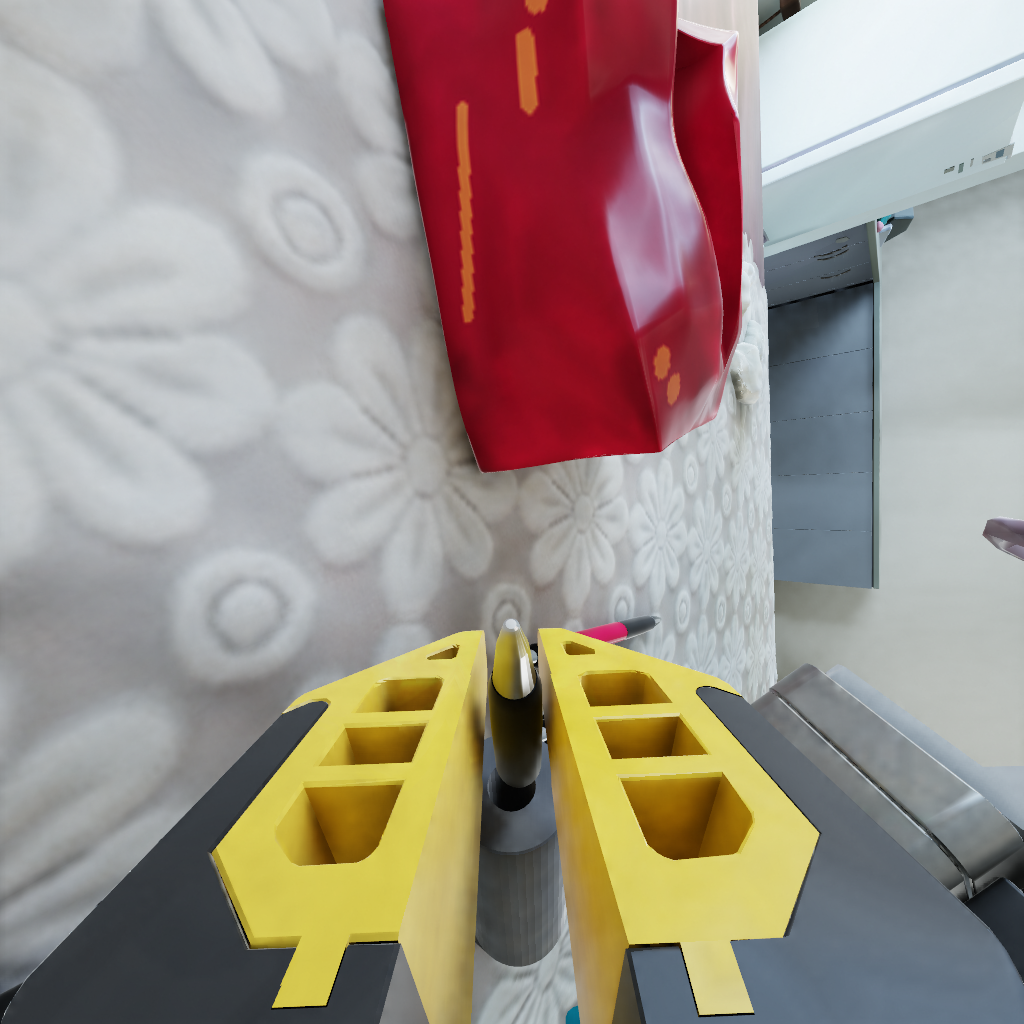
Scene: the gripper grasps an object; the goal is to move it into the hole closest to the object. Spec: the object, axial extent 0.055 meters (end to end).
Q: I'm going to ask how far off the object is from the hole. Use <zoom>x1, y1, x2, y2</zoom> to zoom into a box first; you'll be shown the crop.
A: <zoom>360, 580, 610, 830</zoom>
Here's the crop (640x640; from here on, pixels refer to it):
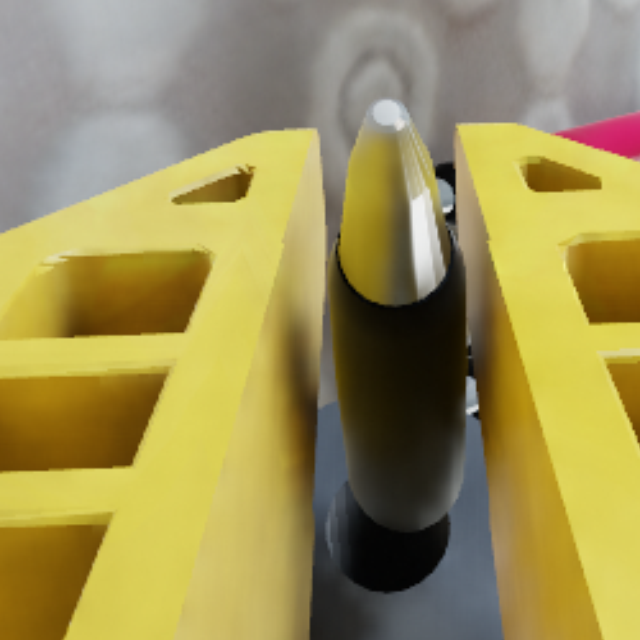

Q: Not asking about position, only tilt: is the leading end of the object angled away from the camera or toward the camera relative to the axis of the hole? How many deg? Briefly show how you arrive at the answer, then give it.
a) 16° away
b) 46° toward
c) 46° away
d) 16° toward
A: Leading end at (404, 464)
50 mm back along its center line: (388, 164)
If it were straight, that would be at (382, 3)
The difference has a component of 137.6 px toward the camera
At about 10.23 px/mm, that's 137.6 / 10.23 = 13.5 mm
Its tail end leans asin(13.5 / 50) = 16° that way, so its leading end points away from the camera
=> a

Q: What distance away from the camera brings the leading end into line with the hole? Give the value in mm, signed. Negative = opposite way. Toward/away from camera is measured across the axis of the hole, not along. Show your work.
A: Leading end at (404, 464), hole at (386, 525)
Gap along the axis ≈ 9.2 mm
Pushed straight in, it lands at (407, 527)
Its miss has a component of 3.0 px toward the camera
Scale that way ≈ 10.84 px/mm
Offset = 3.0 / 10.84 = 0.3 mm
=> 0.3

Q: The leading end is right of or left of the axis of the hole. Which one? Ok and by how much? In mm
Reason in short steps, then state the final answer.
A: Leading end at (404, 464), hole at (386, 525)
Gap along the axis ≈ 9.2 mm
Pushed straight in, it lands at (407, 527)
Its miss has a component of 20.7 px right
Scale that way ≈ 10.82 px/mm
Offset = 20.7 / 10.82 = 1.9 mm
=> Right, 1.9 mm
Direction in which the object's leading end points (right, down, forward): [0.03, 0.73, 0.68]
